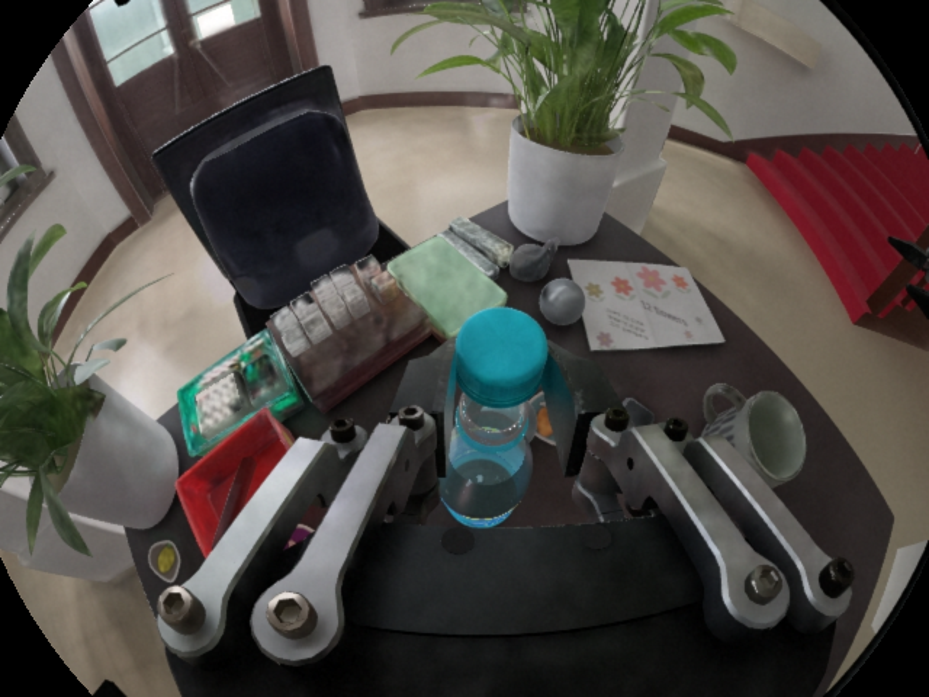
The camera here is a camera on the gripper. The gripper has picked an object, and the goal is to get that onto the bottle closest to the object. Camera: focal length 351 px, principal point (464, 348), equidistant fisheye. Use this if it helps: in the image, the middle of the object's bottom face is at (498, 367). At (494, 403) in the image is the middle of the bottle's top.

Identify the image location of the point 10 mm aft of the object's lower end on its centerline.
(500, 353)
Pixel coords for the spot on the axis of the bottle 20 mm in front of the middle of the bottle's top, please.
(498, 378)
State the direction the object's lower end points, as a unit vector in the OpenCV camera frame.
[0.02, 0.50, 0.86]
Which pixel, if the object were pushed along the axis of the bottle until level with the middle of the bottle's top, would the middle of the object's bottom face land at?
(497, 376)
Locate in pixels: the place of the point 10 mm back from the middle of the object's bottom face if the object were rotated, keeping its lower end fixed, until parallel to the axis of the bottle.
(501, 352)
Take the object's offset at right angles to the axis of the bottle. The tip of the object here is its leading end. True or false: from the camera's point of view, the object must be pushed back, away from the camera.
False
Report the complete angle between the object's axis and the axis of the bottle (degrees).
1
